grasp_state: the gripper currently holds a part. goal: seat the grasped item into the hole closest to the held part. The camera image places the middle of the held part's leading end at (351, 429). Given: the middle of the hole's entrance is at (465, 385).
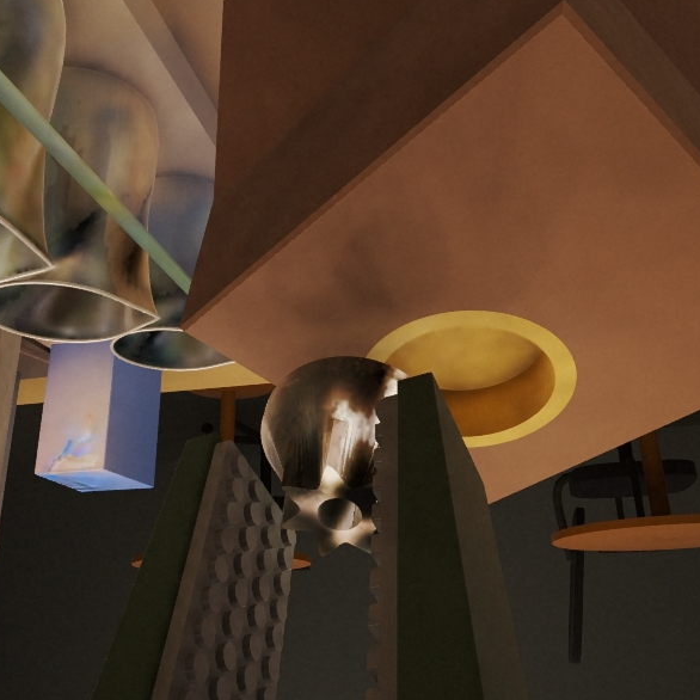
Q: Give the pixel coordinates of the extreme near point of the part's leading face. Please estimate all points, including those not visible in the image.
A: (347, 356)
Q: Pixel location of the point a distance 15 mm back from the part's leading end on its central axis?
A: (341, 498)
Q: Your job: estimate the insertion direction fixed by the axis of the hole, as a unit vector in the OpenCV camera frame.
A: [0.06, -0.72, 0.69]
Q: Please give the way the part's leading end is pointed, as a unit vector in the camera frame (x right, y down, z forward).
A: [0.11, -0.52, 0.85]
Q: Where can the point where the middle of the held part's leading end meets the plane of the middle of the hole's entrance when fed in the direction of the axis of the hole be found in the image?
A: (354, 364)
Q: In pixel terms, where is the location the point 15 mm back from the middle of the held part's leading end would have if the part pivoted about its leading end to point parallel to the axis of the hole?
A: (346, 516)
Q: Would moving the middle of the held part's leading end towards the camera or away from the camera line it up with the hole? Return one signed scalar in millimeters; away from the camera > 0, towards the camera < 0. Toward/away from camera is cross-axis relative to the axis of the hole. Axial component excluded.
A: 5.5
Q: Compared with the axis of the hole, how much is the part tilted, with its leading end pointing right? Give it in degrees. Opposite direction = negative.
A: 2
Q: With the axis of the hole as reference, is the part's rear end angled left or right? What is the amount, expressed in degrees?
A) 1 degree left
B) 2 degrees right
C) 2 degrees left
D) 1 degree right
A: C
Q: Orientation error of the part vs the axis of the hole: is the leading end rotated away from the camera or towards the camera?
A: Away
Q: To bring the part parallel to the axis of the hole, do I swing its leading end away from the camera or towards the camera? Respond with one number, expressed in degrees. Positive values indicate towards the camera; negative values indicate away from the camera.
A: 15
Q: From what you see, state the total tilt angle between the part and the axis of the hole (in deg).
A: 15 degrees
